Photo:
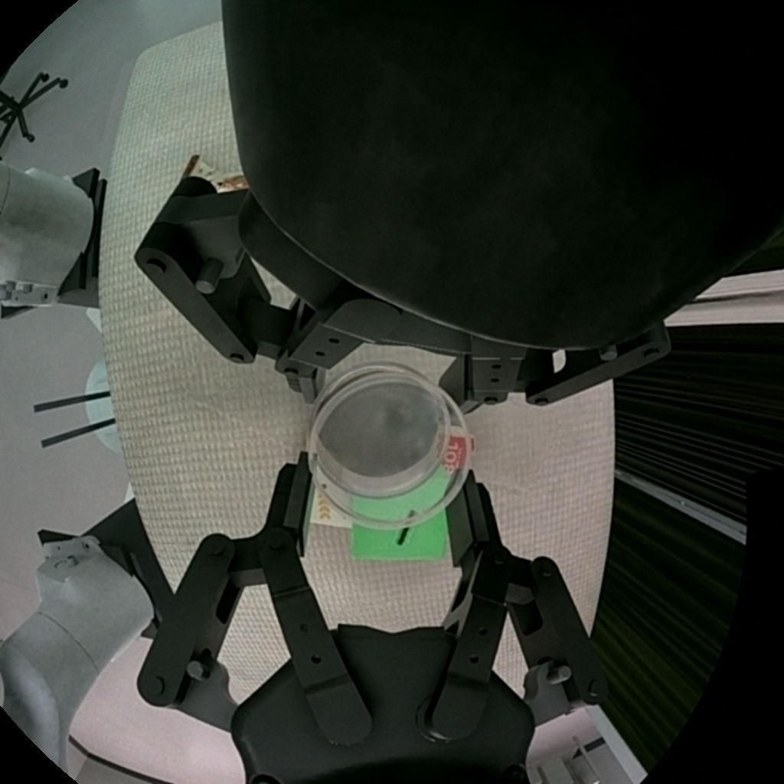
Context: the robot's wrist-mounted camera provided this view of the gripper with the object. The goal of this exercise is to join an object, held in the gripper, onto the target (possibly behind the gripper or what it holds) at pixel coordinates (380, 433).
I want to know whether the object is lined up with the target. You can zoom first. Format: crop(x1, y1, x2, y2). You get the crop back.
crop(290, 350, 550, 610)
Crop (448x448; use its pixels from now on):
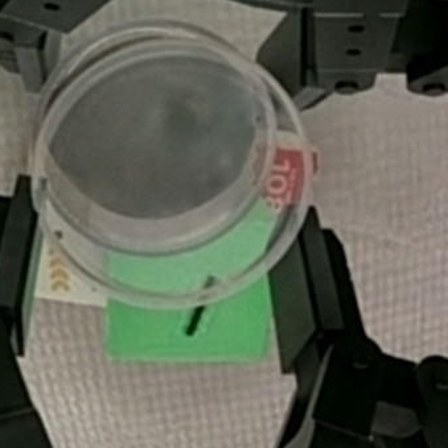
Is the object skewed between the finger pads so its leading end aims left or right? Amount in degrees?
left, 1 deg
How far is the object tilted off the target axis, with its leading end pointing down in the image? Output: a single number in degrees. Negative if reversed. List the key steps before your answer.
Leading end at (173, 177)
10 mm back along its center line: (178, 192)
If it were straight, that would be at (177, 190)
The difference has a component of 2.1 px down in the image
At about 4.52 px/mm, that's 2.1 / 4.52 = 0.5 mm
Its back end leans asin(0.5 / 10) = 3° that way, so its leading end points up in the image
Answer: -3
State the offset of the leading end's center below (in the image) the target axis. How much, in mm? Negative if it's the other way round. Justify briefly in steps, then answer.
Leading end at (173, 177), target at (155, 144)
Gap along the axis ≈ 7.4 mm
Pushed straight on, it lands at (170, 168)
Its miss has a component of 24.2 px down in the image
Scale that way ≈ 4.09 px/mm
Offset = 24.2 / 4.09 = 5.9 mm
Answer: +5.9
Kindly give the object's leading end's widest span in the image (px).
276 px
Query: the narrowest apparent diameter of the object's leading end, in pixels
258 px
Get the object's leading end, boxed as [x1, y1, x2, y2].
[32, 36, 307, 297]
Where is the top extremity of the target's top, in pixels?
(155, 17)
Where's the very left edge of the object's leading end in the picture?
(32, 179)
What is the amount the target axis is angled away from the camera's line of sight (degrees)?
14 deg
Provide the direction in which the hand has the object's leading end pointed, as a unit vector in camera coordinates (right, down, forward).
[-0.12, -0.15, 0.98]
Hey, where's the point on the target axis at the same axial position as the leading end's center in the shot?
(157, 152)
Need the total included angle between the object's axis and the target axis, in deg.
3 deg
